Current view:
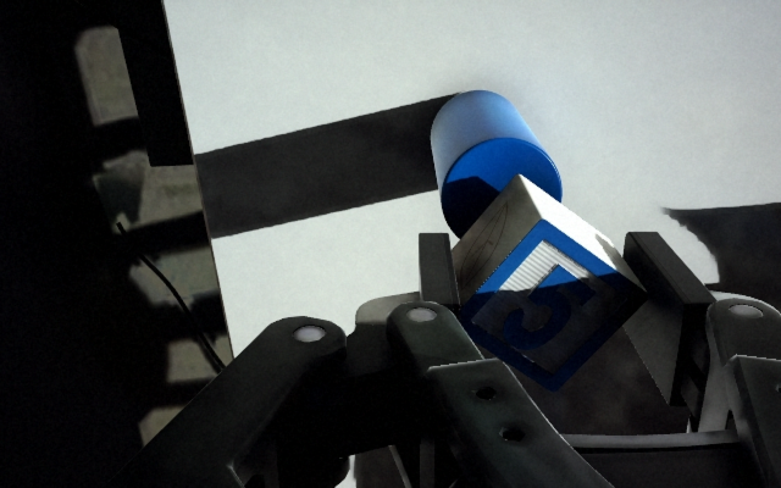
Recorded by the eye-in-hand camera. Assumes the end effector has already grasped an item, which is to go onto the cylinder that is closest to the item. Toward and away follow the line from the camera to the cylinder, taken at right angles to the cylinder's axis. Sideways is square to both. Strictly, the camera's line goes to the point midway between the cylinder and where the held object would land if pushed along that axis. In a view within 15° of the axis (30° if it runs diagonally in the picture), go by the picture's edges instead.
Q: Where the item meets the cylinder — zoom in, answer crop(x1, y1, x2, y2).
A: crop(360, 80, 690, 410)
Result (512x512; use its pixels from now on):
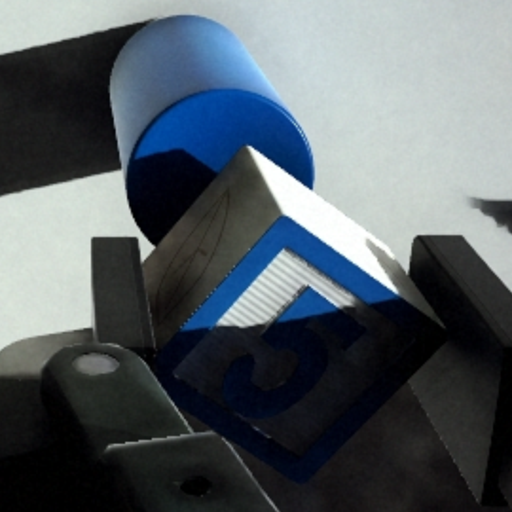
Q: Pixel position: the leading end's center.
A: (254, 267)
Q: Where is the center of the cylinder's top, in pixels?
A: (220, 182)
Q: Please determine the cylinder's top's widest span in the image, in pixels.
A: 192
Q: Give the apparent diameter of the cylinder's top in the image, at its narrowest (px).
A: 176
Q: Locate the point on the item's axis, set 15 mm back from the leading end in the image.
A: (271, 310)
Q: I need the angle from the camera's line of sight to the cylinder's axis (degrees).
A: 21
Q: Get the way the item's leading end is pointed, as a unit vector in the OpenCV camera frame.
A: [0.00, -0.39, 0.92]
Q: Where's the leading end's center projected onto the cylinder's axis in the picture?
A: (224, 194)
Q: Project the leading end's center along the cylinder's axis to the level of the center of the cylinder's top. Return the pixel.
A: (249, 254)
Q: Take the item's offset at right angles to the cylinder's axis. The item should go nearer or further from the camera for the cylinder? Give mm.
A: Nearer, 13.3 mm.
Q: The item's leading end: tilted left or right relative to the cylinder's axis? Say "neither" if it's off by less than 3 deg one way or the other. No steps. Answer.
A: neither
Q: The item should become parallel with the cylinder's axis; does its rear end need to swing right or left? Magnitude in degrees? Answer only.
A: 1 deg left
